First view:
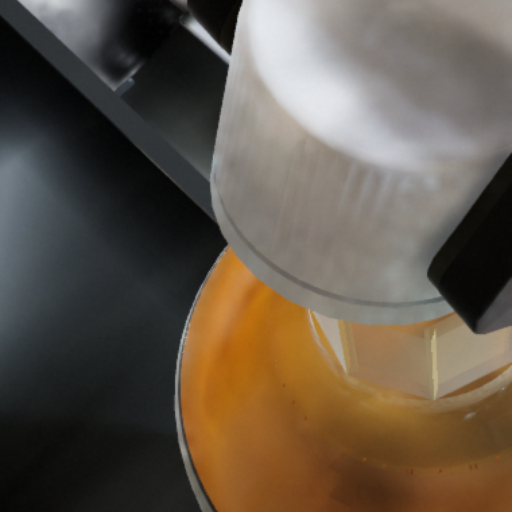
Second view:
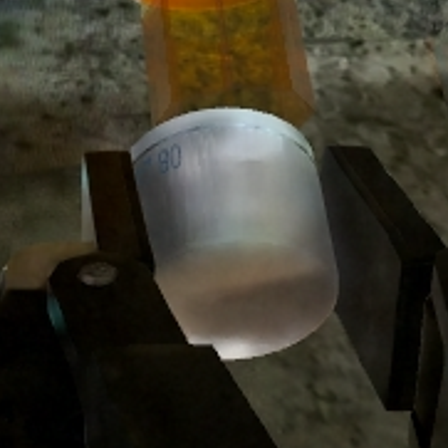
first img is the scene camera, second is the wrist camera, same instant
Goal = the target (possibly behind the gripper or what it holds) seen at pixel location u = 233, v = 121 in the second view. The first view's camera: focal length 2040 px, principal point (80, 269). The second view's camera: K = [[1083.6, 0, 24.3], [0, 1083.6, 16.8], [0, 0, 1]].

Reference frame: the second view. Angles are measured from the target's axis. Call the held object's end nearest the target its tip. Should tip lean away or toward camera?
toward
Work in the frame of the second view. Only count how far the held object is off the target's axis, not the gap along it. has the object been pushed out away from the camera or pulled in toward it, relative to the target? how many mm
pushed out away from the camera, 3 mm
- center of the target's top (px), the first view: (418, 220)
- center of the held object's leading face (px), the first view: (364, 197)
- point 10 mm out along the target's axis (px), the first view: (416, 183)
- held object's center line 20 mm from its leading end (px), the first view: (403, 68)
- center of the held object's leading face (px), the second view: (216, 175)
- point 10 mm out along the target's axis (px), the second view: (242, 180)
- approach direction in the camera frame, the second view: [-0.04, -0.86, 0.51]
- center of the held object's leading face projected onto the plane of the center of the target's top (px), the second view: (210, 133)
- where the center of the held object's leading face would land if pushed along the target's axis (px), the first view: (367, 223)
